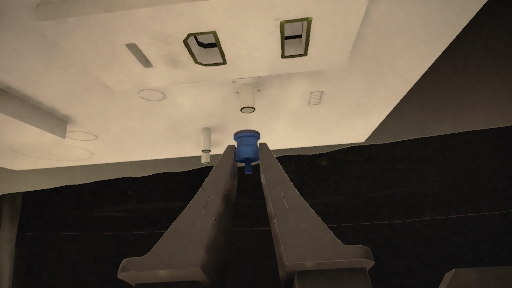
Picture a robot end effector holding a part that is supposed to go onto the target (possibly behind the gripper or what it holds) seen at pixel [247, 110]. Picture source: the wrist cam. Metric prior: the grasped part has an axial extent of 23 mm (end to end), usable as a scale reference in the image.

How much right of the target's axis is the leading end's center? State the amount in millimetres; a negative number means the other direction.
-1.2
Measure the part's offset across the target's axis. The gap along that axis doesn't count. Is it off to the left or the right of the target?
left
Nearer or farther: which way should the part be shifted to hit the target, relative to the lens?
Nearer
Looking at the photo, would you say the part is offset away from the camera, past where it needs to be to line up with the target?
Yes
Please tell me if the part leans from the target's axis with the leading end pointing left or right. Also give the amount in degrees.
0°
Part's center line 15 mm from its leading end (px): (247, 159)
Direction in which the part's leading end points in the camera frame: [-0.05, -0.95, 0.31]
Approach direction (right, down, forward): [-0.05, -0.95, 0.30]
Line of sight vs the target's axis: 66°
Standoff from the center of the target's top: 12.2 mm
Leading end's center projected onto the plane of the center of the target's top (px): (245, 113)
